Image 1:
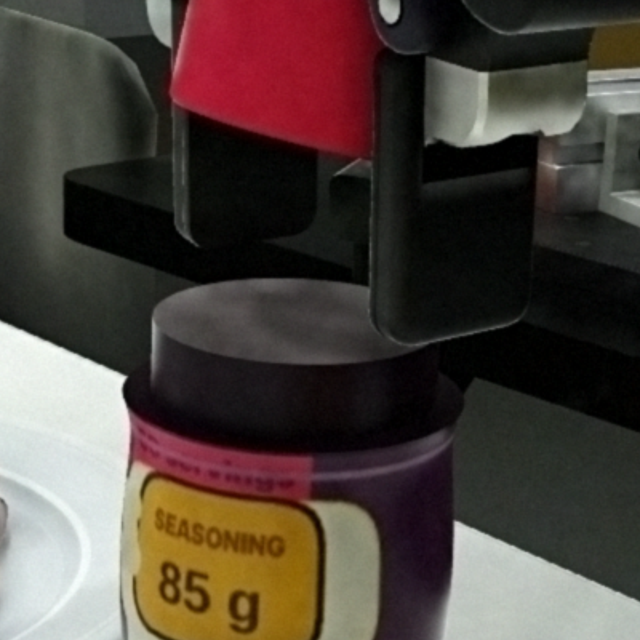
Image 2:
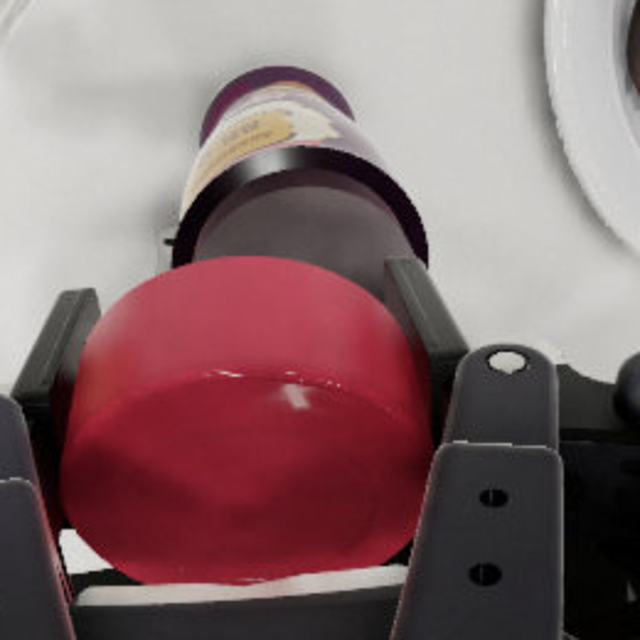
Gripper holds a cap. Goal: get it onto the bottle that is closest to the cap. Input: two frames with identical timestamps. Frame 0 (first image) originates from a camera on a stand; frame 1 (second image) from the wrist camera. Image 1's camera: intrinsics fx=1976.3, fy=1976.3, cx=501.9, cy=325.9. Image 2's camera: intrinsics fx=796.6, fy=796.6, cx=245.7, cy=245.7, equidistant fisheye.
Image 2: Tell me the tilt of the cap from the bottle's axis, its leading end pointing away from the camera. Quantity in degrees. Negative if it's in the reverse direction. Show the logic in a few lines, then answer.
If it were straight, the cap would be seen about 33° from end-on
It's seen about 44° from end-on
Its rear end leans 44 - 33 = 11° farther from the camera, so its leading end points closer to the camera
Answer: -11
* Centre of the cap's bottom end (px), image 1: [347, 135]
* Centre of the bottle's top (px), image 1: [298, 318]
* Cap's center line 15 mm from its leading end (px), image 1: [370, 28]
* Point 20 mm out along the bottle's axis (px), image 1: [303, 185]
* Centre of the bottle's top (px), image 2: [306, 297]
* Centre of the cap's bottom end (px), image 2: [246, 393]
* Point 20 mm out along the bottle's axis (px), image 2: [315, 353]
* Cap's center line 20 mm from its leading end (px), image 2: [249, 499]
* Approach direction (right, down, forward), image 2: [-0.01, -0.38, 0.92]
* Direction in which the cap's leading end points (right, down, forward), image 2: [-0.02, -0.55, 0.83]
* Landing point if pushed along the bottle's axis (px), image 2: [245, 303]
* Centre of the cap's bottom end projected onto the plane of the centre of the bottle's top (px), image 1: [337, 339]

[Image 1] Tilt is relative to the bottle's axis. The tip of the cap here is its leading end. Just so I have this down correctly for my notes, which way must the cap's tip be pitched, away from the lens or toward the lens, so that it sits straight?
Away

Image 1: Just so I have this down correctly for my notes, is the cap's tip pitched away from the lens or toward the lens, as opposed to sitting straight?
Toward

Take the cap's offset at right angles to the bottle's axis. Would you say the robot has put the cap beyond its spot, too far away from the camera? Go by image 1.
No

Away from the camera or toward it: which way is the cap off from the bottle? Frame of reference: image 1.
toward
